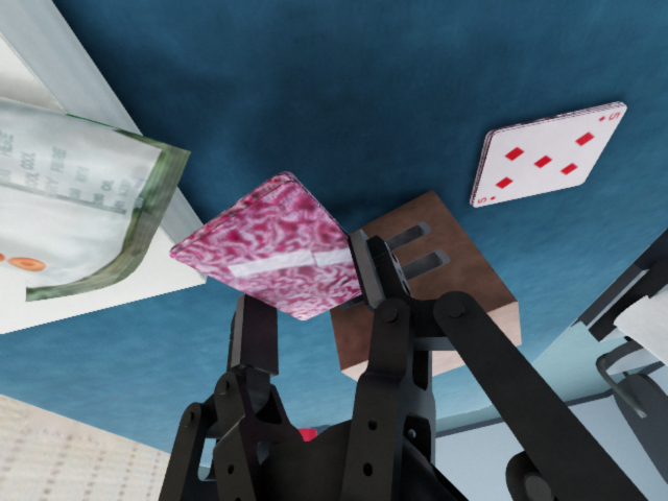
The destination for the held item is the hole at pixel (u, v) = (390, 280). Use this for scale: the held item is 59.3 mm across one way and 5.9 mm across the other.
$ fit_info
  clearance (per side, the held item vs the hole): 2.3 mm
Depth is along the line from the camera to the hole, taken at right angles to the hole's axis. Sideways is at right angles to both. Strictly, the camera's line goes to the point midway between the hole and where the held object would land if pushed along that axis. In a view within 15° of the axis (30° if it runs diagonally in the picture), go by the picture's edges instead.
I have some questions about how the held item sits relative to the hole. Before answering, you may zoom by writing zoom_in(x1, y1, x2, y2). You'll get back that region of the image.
zoom_in(200, 90, 520, 410)
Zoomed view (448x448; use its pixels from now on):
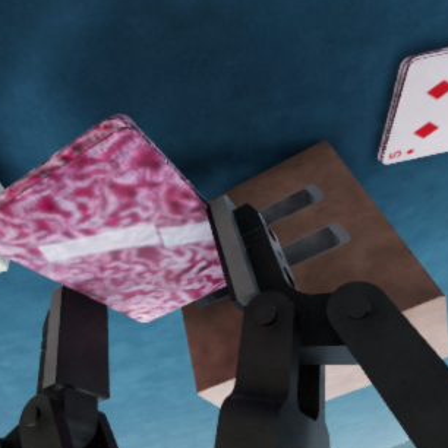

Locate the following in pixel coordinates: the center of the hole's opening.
(266, 266)

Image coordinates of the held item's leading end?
(200, 291)

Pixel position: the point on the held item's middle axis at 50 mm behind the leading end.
(125, 240)

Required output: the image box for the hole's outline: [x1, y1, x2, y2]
[202, 230, 339, 301]

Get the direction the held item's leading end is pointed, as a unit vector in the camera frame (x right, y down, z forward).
[0.51, 0.46, 0.73]

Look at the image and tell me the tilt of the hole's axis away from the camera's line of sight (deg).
36°

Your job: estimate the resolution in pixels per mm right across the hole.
2.3

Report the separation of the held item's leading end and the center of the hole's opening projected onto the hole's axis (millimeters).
14 mm

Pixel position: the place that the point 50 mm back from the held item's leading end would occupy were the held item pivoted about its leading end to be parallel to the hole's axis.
(130, 223)

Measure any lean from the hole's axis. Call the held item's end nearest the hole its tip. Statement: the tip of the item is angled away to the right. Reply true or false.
true

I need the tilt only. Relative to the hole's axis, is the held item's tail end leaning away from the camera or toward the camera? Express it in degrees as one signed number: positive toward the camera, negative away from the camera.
5

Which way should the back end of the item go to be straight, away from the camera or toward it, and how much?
Away from the camera, 5 degrees.
